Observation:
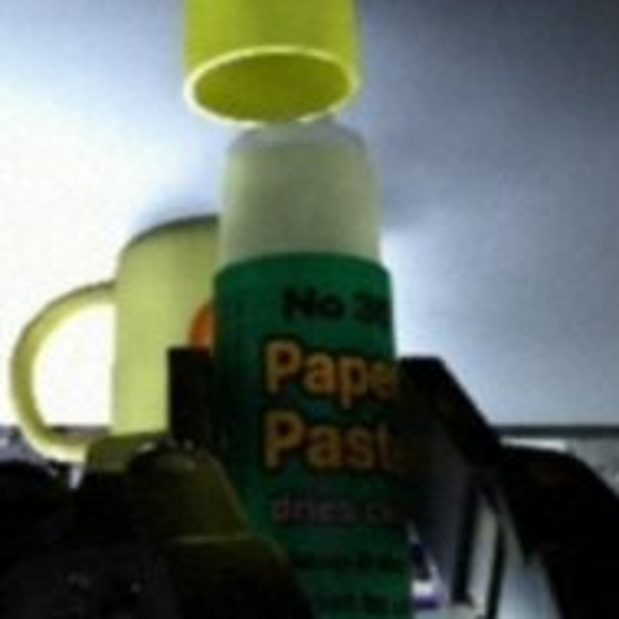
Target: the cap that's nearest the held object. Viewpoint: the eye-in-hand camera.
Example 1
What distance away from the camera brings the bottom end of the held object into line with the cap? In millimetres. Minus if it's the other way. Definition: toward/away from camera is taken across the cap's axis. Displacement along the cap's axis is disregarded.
-6.3
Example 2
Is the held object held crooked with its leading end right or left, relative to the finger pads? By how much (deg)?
0°
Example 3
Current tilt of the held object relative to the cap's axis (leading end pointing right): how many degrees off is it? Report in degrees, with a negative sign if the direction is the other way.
1
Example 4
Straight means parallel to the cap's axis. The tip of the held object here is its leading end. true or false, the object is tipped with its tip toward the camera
false
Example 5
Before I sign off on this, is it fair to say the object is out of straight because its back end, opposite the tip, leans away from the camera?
No
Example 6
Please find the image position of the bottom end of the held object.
(295, 149)
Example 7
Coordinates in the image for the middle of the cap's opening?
(270, 89)
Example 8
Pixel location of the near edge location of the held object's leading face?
(295, 117)
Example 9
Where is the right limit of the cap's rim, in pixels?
(351, 84)
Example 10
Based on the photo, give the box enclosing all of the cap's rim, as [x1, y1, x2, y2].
[192, 51, 351, 122]
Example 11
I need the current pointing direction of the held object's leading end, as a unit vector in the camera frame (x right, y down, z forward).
[0.03, -0.93, 0.36]
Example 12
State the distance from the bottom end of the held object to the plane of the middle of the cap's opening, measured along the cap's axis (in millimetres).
8.9 mm
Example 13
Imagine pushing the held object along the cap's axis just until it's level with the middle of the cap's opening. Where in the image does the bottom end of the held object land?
(293, 104)
